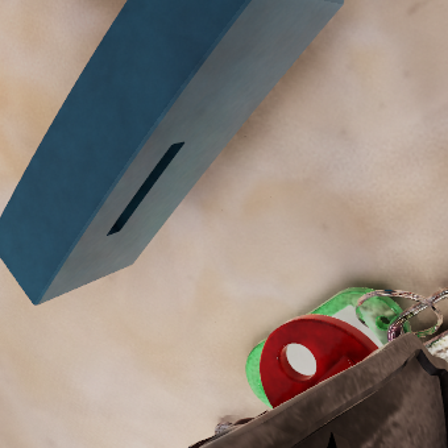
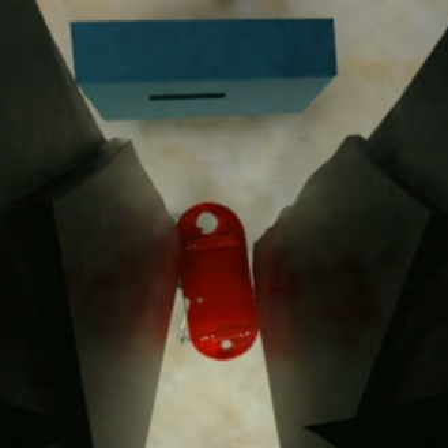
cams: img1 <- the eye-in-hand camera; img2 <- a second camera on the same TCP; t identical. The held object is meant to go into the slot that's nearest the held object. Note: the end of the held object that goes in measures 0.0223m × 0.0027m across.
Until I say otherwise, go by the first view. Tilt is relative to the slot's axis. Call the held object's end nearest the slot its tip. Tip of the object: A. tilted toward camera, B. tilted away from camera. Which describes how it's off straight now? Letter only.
B
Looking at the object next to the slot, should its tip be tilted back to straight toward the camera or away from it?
Its tip should be tilted back toward the camera.
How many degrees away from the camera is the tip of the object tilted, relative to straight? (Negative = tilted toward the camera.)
4°
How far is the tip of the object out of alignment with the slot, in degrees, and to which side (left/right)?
3 degrees, left
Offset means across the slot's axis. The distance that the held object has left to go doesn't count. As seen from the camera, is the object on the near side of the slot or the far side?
near
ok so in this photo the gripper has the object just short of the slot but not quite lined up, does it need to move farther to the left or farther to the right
farther to the left
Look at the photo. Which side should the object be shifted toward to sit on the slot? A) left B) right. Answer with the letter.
A
